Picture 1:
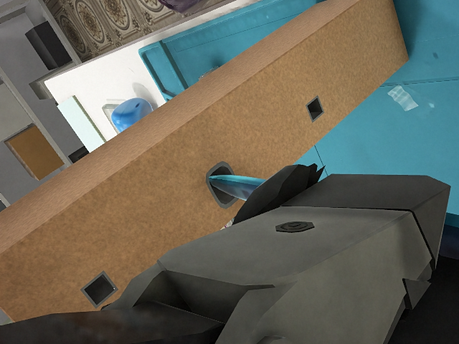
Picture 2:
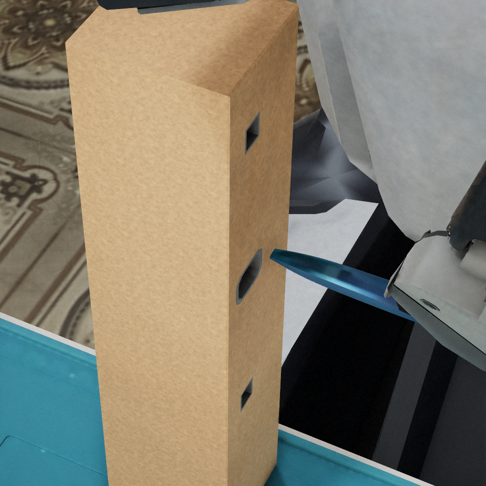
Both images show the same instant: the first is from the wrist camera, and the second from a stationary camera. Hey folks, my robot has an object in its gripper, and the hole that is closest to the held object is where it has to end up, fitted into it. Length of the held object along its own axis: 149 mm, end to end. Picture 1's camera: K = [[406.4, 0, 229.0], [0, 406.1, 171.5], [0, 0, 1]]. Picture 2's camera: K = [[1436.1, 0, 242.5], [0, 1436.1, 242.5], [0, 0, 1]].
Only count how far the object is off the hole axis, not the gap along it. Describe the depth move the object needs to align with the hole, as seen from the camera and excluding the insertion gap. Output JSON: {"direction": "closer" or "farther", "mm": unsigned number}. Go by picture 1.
{"direction": "farther", "mm": 7.7}
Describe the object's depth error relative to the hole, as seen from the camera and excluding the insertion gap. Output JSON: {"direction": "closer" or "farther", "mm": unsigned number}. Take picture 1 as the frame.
{"direction": "closer", "mm": 7.7}
